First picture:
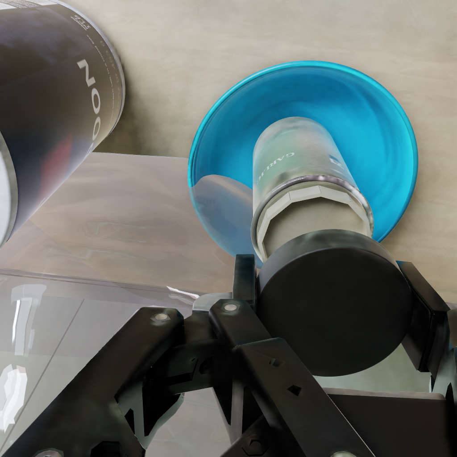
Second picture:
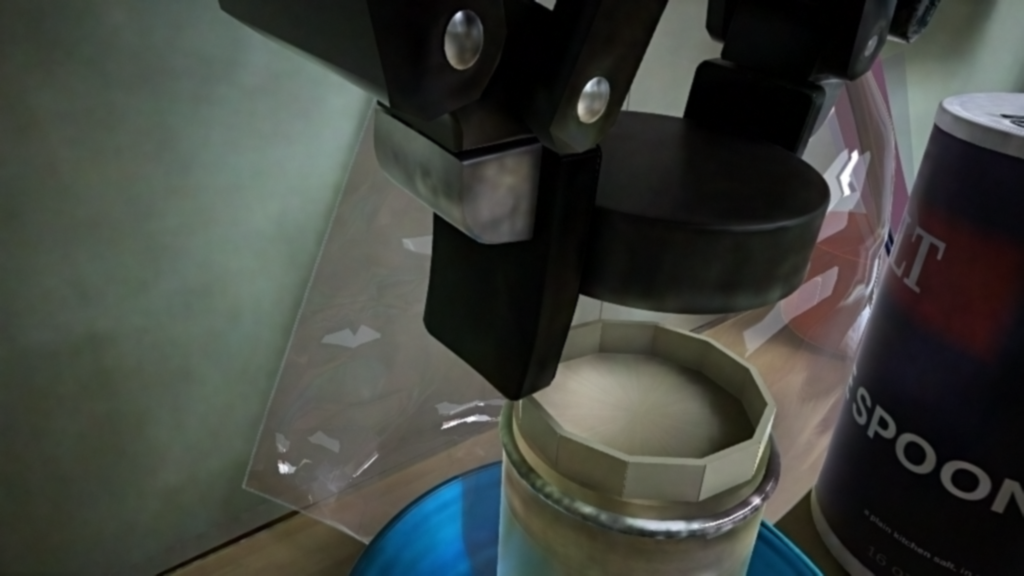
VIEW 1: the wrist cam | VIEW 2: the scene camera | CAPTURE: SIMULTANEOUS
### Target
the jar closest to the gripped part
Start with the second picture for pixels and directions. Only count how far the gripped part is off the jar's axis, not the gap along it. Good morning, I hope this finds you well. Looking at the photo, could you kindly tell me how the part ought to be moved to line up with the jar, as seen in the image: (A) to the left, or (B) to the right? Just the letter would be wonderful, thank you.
B
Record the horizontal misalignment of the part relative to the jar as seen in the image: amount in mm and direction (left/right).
3.8 mm left
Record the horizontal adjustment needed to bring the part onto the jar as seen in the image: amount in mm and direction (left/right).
3.8 mm right
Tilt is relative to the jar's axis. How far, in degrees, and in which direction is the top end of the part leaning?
3° to the right
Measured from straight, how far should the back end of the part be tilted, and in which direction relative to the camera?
3°, away from the camera
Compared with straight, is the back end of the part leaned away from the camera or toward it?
Toward the camera
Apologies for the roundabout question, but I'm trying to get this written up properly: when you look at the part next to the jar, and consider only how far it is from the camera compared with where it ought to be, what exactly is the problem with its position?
It's too far from the camera
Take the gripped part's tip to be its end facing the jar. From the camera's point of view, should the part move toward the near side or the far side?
Toward the near side.
